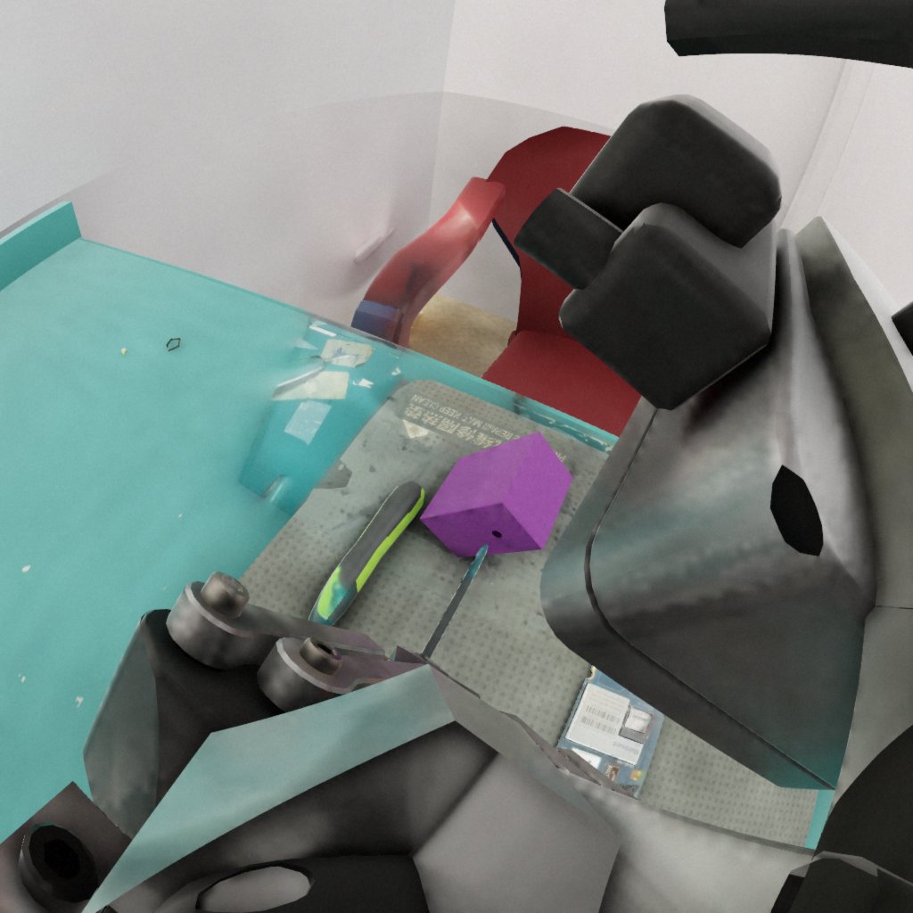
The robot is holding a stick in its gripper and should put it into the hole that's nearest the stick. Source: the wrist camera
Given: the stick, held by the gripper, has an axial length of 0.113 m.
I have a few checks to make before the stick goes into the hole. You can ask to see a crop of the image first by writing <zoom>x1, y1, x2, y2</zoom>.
<zoom>450, 520, 550, 620</zoom>
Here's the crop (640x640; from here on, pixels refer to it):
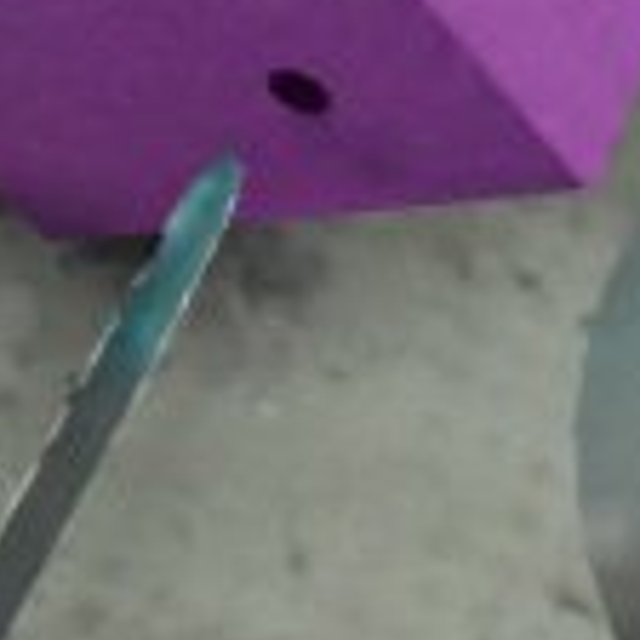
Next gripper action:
Swing the stick's rear end 10 deg away from the viewer, pivoting on its leading end. Shift the stick 1.9 mm to the right and 2.1 mm toward the viewer. Then guide it straight in.
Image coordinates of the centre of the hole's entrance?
(298, 91)
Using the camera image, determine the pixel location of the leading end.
(228, 164)
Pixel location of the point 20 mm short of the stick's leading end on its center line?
(115, 377)
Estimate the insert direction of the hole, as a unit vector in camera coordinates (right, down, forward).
[0.44, -0.67, 0.60]
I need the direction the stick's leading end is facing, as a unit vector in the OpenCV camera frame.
[0.40, -0.55, 0.73]
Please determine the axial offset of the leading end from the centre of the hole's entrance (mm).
6.5 mm
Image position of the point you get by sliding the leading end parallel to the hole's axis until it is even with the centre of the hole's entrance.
(266, 92)
